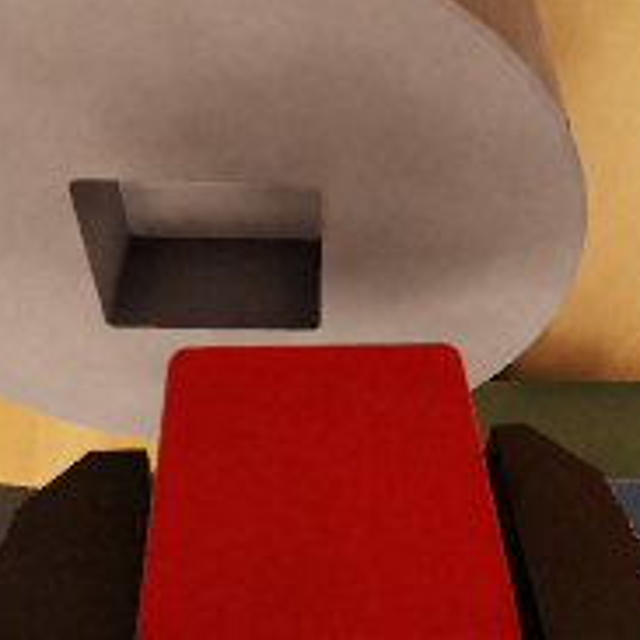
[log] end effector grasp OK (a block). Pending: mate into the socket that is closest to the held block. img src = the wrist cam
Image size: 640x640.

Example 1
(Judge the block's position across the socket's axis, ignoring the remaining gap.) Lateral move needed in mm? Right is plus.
-14.9 mm

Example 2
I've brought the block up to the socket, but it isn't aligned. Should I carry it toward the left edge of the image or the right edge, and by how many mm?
The left edge, 14.9 mm

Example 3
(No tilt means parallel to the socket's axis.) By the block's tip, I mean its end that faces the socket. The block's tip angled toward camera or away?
away

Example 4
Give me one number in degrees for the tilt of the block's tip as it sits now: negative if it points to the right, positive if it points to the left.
+3°

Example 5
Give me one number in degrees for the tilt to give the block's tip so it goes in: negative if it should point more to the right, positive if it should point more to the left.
-3°

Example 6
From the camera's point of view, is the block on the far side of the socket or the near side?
The near side

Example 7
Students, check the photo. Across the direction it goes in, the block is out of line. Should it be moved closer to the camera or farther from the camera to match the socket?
Farther
